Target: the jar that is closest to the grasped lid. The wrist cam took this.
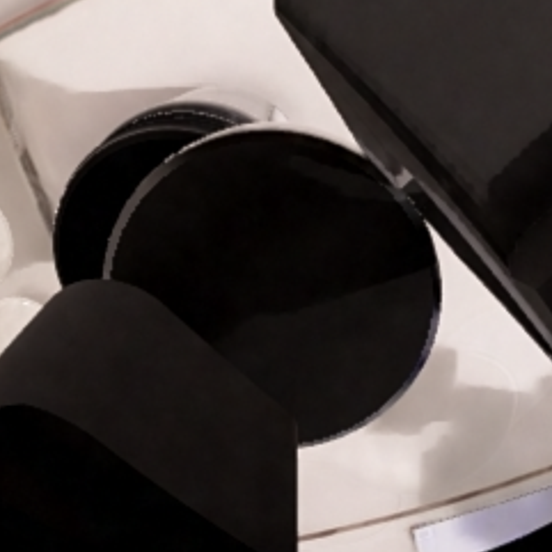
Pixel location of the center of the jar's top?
(171, 261)

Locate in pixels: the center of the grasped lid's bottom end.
(274, 278)

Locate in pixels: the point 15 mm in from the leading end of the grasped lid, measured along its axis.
(268, 306)

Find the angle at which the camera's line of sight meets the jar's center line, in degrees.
25°

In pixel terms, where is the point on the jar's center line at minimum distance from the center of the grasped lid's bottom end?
(166, 268)

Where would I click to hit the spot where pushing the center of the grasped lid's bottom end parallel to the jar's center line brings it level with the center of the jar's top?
(275, 270)

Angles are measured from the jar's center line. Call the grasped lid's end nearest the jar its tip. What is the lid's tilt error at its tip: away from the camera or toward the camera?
The tip is off by 3° away from the camera.

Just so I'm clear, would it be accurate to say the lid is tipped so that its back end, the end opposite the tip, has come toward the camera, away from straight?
Yes

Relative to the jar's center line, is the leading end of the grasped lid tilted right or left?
Right

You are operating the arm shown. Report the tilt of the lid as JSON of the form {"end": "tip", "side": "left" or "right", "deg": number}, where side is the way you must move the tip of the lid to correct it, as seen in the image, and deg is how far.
{"end": "tip", "side": "left", "deg": 4}
